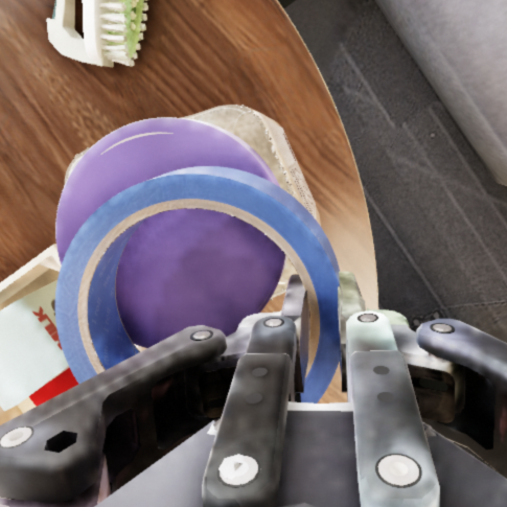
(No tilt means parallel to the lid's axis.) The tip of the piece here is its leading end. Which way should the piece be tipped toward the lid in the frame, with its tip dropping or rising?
dropping

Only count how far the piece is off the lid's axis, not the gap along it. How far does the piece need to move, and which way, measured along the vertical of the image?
20.6 mm toward the top

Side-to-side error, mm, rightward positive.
18.6 mm

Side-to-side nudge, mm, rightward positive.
-18.6 mm

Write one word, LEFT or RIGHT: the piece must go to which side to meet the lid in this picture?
LEFT
